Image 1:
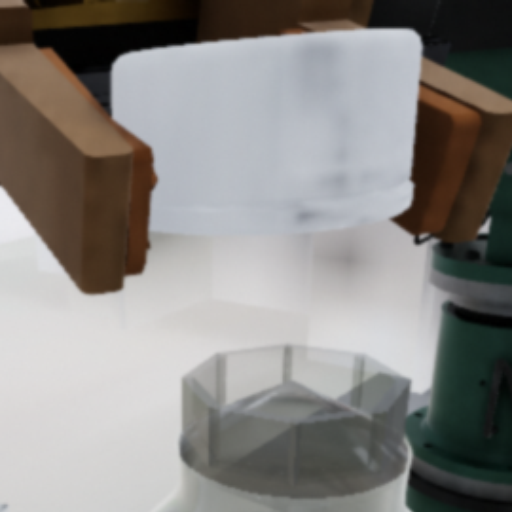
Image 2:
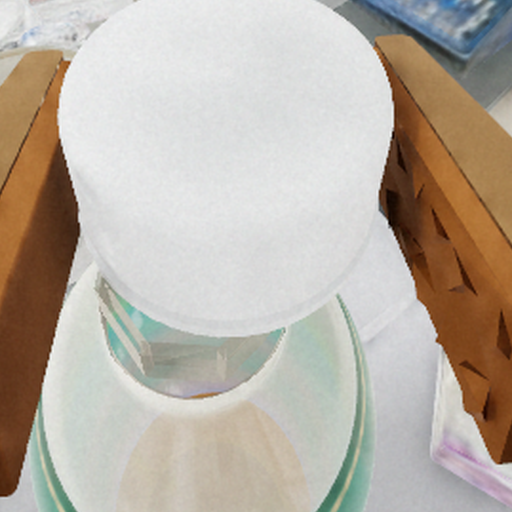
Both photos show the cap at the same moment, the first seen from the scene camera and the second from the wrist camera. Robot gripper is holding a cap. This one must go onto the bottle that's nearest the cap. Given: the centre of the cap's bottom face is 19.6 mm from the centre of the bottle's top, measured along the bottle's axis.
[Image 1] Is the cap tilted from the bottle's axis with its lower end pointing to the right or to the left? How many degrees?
1 degree left
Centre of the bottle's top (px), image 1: x=292, y=378
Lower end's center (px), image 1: x=253, y=209
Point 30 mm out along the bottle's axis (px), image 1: x=305, y=99
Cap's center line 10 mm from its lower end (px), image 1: x=257, y=108
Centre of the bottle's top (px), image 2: x=191, y=254
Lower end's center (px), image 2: x=226, y=178
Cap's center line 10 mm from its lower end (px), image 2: x=225, y=118
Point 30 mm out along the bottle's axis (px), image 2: x=179, y=102
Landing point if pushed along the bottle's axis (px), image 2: x=227, y=266
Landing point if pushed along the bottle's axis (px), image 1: x=249, y=379
